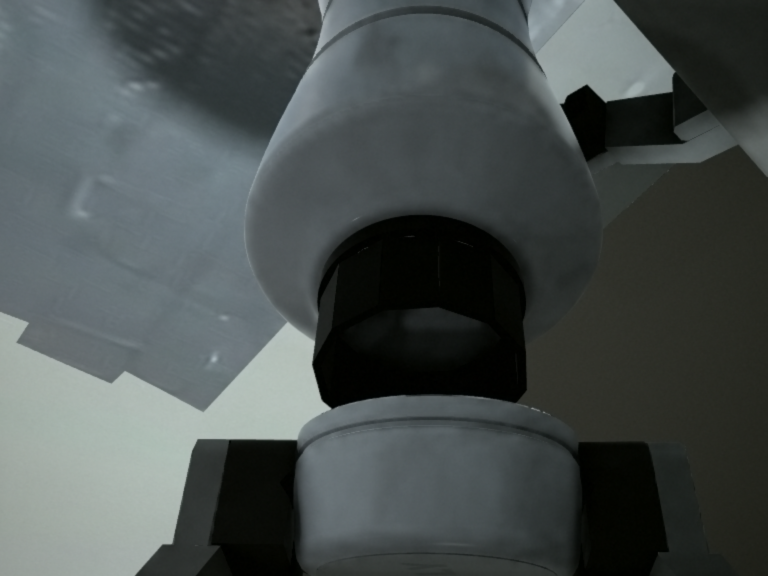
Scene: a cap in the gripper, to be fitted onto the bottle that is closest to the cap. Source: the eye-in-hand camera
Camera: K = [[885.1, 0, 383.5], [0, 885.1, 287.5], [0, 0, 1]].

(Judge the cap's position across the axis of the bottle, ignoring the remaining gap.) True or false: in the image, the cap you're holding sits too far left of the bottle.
False
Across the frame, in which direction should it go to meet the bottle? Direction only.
left
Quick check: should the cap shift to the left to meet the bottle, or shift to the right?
It should shift to the left.
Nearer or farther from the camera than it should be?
nearer
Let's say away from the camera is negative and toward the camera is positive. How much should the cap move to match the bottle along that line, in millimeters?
-2.7 mm
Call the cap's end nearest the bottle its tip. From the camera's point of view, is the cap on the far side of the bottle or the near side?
The near side
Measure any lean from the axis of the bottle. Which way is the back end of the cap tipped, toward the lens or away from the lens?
Away from the lens
